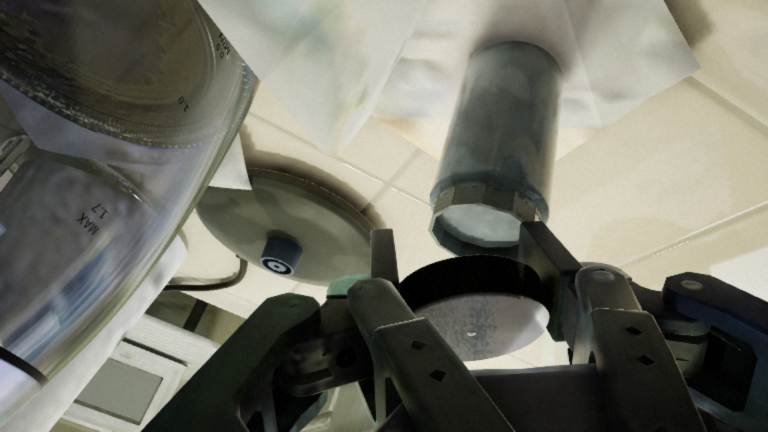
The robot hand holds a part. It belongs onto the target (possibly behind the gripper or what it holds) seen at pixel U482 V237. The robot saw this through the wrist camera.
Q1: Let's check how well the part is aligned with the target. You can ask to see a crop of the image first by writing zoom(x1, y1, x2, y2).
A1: zoom(360, 50, 670, 360)
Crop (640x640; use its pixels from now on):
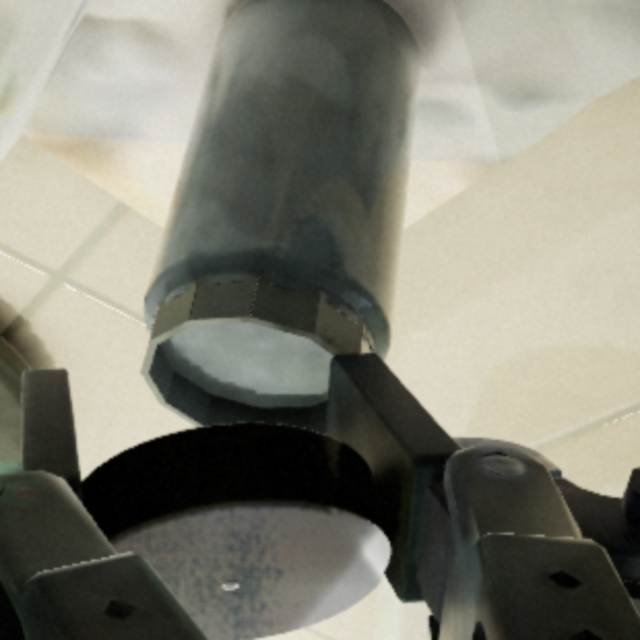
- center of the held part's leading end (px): (218, 505)
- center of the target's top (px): (252, 386)
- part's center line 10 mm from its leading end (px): (228, 569)
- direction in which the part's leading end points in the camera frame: [-0.04, -0.79, 0.62]
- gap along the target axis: 28.4 mm
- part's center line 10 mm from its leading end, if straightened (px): (205, 568)
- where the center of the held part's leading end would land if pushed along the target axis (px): (249, 348)
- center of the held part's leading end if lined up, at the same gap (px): (223, 538)

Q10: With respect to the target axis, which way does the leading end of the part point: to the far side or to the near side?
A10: far side

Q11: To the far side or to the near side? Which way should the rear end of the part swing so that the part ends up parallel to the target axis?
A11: far side

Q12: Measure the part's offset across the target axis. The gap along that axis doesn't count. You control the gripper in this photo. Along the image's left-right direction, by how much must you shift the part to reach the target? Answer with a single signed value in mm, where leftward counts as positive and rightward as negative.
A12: -1.6 mm

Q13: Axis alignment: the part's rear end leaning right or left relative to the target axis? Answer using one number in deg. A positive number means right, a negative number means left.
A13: 18

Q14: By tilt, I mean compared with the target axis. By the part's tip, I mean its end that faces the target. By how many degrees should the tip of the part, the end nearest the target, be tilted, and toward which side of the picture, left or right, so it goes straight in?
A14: 18° to the right

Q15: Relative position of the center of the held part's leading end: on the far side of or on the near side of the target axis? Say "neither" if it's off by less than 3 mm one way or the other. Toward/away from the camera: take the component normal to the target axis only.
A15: near side

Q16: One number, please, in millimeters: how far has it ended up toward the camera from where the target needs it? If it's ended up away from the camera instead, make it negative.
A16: +10.7 mm
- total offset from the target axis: 10.8 mm
